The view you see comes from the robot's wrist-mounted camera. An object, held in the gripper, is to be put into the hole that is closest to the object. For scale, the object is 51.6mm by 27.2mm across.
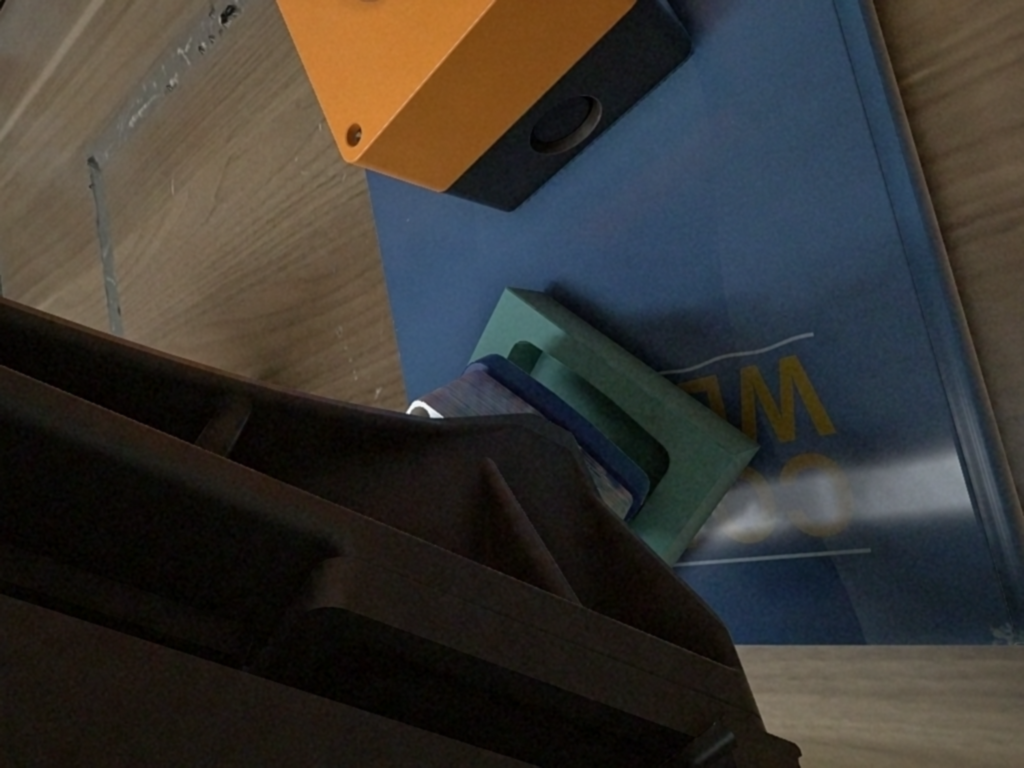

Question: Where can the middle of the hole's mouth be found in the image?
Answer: [566, 434]

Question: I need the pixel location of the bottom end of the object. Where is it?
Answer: [546, 446]

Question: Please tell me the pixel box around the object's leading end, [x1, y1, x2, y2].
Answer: [445, 342, 660, 547]

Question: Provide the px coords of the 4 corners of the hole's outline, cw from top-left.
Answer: [521, 330], [679, 452], [615, 547], [475, 419]

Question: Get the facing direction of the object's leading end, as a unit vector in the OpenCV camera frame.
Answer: [0.38, -0.24, 0.89]

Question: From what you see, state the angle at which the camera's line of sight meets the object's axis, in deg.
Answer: 28°

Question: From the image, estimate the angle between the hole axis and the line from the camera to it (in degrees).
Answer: 33°

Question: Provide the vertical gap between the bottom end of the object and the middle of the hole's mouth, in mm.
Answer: 10.2 mm

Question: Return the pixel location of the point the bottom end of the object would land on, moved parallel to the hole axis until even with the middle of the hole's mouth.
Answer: [567, 442]

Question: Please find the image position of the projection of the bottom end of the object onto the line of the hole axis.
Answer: [544, 437]

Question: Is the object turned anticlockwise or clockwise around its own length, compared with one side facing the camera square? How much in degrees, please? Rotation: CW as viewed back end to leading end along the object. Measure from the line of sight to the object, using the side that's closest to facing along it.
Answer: Anticlockwise, 7°

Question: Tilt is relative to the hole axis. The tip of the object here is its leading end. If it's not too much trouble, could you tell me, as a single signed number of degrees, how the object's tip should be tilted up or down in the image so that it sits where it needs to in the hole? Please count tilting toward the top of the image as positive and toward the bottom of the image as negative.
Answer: -15°

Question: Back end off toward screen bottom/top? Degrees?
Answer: Toward screen bottom, 15°

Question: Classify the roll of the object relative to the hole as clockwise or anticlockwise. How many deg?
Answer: Clockwise, 8°

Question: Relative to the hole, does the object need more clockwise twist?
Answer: No.

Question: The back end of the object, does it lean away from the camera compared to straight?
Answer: No
